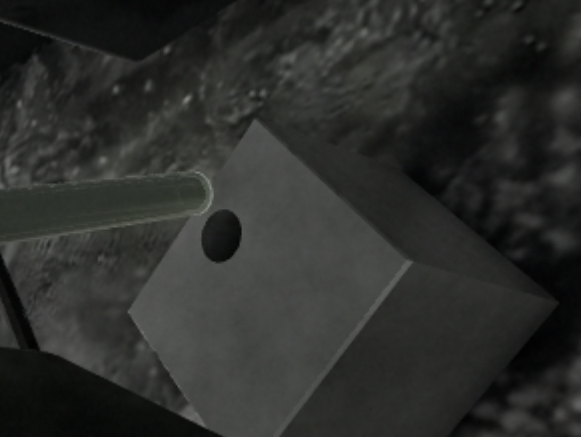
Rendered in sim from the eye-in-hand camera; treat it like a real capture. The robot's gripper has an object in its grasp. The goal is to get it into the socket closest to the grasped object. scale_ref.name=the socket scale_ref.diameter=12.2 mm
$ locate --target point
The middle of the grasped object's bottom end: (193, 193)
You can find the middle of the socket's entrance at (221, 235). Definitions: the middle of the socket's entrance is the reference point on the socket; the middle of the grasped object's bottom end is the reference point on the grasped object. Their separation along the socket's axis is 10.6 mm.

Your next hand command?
Swing the object's rear end 12.2° toward the top of the picture and 17.2° further from the camera, pivoting on its leading end. Move the object 8 mm toward the bottom of the picture and 1 mm nearer to the camera. Then guide it straight in.
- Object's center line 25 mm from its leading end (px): (129, 200)
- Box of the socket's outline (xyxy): [201, 209, 241, 262]
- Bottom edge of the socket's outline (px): (214, 262)
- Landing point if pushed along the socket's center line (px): (226, 202)
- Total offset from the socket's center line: 8 mm
